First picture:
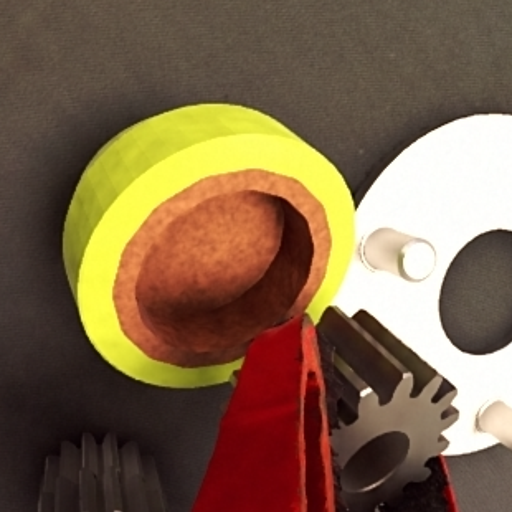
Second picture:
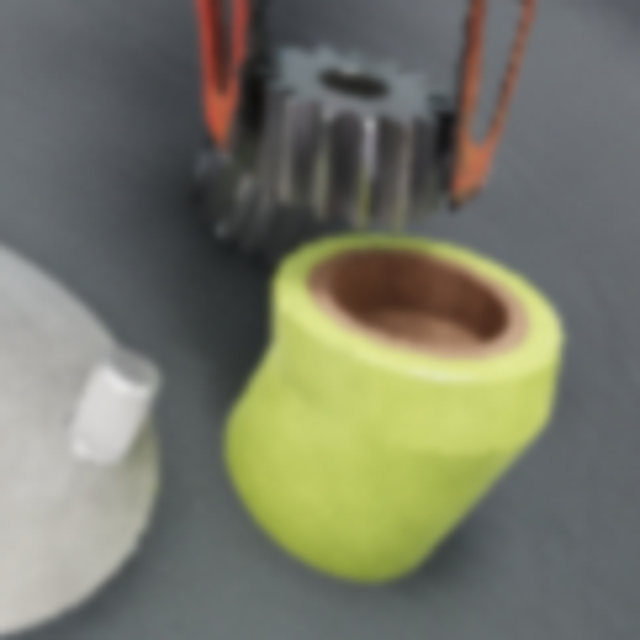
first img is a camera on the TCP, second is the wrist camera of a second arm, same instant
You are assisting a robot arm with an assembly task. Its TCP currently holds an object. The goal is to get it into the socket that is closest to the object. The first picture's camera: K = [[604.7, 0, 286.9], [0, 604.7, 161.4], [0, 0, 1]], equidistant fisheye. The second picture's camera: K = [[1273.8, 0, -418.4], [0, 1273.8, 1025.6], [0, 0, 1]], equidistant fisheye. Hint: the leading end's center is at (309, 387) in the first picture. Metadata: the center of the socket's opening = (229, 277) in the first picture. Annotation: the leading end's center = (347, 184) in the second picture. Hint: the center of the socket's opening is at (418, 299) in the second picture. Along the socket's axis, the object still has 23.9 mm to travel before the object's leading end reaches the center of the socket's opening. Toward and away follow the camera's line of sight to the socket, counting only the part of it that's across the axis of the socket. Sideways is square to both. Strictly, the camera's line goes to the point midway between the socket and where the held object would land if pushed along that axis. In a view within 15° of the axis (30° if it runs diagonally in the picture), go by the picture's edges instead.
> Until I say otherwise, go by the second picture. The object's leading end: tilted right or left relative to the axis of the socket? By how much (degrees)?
left, 4 deg
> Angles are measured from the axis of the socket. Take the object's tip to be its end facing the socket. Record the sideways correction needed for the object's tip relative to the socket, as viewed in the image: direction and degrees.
Right, 4°
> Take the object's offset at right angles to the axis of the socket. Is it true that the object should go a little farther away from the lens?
No
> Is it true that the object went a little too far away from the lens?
Yes
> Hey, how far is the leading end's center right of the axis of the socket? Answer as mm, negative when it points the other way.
-17.2
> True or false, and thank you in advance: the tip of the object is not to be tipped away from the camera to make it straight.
True
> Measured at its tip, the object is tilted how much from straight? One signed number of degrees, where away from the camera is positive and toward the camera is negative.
+4°
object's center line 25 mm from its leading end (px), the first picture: (374, 462)
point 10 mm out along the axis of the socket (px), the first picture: (248, 303)
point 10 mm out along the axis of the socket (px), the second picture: (421, 260)
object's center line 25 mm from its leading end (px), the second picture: (354, 84)
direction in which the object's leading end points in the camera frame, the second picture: [0.29, 0.42, 0.86]
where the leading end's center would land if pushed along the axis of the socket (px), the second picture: (346, 276)
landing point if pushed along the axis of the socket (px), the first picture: (260, 322)
